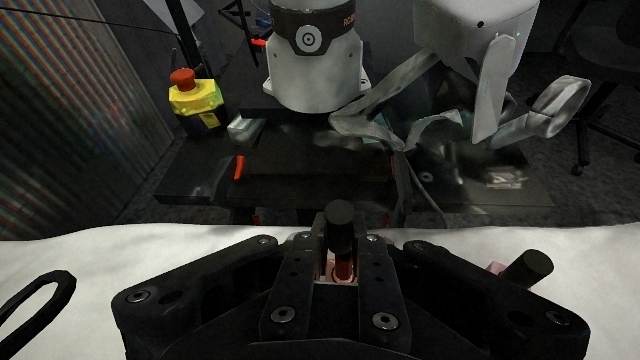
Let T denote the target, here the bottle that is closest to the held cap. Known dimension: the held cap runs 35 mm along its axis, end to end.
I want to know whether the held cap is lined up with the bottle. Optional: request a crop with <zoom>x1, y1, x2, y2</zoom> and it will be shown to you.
<zoom>300, 200, 400, 300</zoom>
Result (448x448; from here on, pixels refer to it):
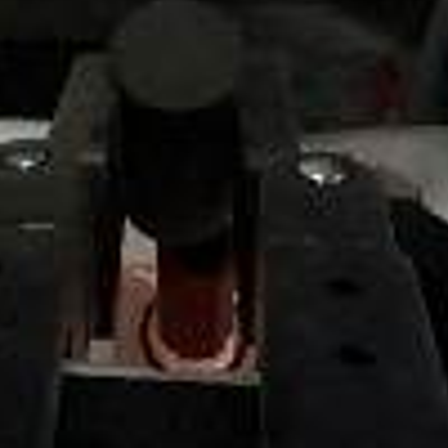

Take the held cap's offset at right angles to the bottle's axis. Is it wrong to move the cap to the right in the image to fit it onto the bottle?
No

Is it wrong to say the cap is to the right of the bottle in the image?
Yes

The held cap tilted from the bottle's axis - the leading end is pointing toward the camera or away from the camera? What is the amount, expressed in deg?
0°

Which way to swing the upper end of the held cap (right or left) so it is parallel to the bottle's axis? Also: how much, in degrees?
0°

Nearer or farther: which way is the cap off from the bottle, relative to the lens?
Farther

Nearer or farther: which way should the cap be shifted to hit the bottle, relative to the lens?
Nearer

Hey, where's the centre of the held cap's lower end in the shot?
(177, 190)

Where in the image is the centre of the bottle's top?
(197, 247)

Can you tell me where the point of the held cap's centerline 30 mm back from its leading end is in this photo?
(177, 72)

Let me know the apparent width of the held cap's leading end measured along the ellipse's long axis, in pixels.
119 px

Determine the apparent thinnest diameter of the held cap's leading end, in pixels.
106 px

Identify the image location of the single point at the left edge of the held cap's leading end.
(118, 188)

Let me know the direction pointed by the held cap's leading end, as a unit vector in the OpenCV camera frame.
[0.06, 0.66, 0.75]

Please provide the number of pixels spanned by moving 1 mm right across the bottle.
6.7

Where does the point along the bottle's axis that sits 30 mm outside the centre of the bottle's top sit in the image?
(201, 142)

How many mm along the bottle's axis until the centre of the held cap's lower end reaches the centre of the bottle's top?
13 mm

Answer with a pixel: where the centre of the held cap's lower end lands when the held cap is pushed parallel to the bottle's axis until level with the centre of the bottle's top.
(177, 233)
